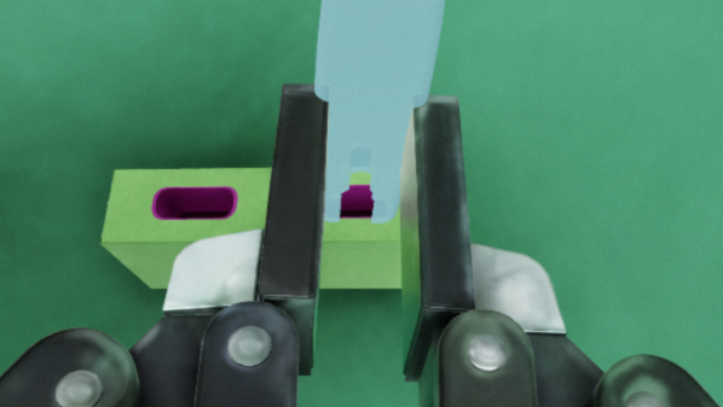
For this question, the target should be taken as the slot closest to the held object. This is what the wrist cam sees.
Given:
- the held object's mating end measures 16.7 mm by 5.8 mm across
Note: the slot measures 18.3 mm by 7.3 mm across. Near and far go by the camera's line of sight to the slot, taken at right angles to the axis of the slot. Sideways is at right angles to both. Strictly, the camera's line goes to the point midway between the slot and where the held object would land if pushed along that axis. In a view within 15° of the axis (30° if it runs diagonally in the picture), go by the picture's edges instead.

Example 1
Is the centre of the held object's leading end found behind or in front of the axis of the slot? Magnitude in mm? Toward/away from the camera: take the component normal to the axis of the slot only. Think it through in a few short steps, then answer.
Leading end at (355, 208), slot at (354, 201)
Gap along the axis ≈ 19.5 mm
Pushed straight in, it lands at (368, 241)
Its miss has a component of 42.0 px toward the viewer
Scale that way ≈ 4.23 px/mm
Offset = 42.0 / 4.23 = 9.9 mm
=> in front, 9.9 mm
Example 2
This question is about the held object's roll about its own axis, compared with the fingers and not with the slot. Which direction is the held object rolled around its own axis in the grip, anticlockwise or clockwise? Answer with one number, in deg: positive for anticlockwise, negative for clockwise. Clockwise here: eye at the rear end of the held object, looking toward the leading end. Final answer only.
1
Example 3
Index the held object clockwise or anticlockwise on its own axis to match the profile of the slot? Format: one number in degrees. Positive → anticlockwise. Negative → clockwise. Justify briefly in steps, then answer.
Across its leading end, its midline runs from (315, 207) to (395, 210)
Matched to the slot, that would run from (315, 206) to (395, 211)
So it's rolled about 1° anticlockwise
=> -1
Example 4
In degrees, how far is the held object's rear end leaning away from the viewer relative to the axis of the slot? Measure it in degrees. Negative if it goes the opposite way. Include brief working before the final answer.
Leading end at (355, 208)
50 mm back along its center line: (370, 98)
If it were straight, that would be at (311, 89)
The difference has a component of 25.7 px toward the viewer
At about 5.68 px/mm, that's 25.7 / 5.68 = 4.5 mm
Its rear end leans asin(4.5 / 50) = 5° that way, so its leading end points away from the viewer
=> -5
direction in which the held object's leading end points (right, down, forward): [-0.08, 0.47, 0.88]
